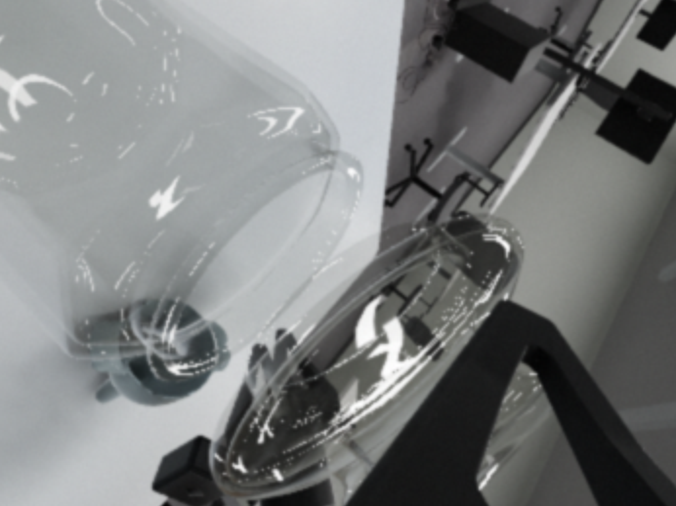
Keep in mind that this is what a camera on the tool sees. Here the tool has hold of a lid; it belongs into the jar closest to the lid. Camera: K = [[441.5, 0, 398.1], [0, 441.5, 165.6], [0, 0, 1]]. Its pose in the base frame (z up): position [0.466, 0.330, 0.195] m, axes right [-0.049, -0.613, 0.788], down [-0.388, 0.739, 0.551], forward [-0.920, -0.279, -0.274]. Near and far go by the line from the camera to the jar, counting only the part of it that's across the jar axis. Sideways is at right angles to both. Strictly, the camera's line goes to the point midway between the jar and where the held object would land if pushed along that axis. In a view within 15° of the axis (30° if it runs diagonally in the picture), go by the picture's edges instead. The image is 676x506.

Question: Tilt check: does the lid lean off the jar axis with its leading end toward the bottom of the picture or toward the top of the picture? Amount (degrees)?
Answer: 12.5° up
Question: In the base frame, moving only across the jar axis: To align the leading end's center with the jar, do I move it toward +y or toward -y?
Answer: +y
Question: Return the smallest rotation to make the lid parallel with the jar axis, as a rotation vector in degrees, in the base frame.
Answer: [12, -13, 0]
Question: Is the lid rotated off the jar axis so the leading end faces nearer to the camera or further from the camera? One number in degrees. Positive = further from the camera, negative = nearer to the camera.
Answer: +12.9
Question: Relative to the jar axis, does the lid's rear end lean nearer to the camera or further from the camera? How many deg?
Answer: 12.9° nearer
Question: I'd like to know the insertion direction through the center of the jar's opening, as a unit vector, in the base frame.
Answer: [0.00, 0.00, -1.00]
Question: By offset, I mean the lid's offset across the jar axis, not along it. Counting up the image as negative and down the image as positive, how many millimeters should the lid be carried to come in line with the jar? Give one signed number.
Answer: +5 mm
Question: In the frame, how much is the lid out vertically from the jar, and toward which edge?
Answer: 5 mm, toward the top edge
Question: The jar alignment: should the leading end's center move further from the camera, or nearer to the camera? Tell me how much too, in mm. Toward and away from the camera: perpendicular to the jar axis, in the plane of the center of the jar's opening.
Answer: 24 mm further
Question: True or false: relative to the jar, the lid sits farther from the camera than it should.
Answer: False
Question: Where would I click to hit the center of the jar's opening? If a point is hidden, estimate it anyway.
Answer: (279,264)
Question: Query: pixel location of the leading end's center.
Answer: (357,308)
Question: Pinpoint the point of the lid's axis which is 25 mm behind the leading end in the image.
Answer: (409,379)
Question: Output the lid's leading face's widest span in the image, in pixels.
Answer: 250
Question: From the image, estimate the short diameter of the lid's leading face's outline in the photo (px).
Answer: 93
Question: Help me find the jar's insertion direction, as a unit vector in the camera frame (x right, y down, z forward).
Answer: [-0.79, -0.55, 0.27]
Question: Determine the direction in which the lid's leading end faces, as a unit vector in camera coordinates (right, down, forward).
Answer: [-0.61, -0.59, 0.53]
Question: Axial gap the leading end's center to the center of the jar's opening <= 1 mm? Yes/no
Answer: No
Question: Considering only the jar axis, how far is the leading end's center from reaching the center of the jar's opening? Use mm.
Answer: 36 mm
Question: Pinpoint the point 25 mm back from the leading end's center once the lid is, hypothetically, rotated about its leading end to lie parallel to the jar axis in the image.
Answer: (425,364)
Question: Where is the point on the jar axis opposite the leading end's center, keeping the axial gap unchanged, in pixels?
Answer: (355,329)
